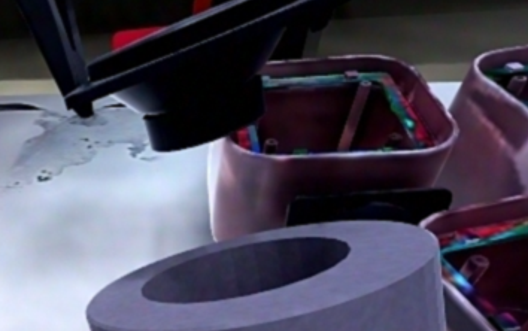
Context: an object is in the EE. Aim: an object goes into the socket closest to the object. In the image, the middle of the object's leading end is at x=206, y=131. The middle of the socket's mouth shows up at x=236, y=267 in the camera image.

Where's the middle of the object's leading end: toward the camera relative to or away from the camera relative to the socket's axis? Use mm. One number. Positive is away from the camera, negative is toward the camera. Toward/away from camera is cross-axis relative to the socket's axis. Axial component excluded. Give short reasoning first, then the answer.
Leading end at x=206, y=131, socket at x=236, y=267
Gap along the axis ≈ 30.1 mm
Pushed straight in, it lands at x=230, y=248
Its miss has a component of 19.5 px away from the camera
Scale that way ≈ 0.93 px/mm
Offset = 19.5 / 0.93 = 21.0 mm
So: 21.0
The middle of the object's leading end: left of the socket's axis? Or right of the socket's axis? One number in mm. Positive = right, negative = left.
-0.5
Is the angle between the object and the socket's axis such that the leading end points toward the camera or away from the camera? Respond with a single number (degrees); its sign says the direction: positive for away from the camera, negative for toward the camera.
12
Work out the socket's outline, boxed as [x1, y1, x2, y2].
[140, 236, 351, 303]
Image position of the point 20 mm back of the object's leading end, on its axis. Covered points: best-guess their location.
x=187, y=43
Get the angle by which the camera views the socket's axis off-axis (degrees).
76°
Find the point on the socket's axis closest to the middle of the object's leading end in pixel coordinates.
x=208, y=128
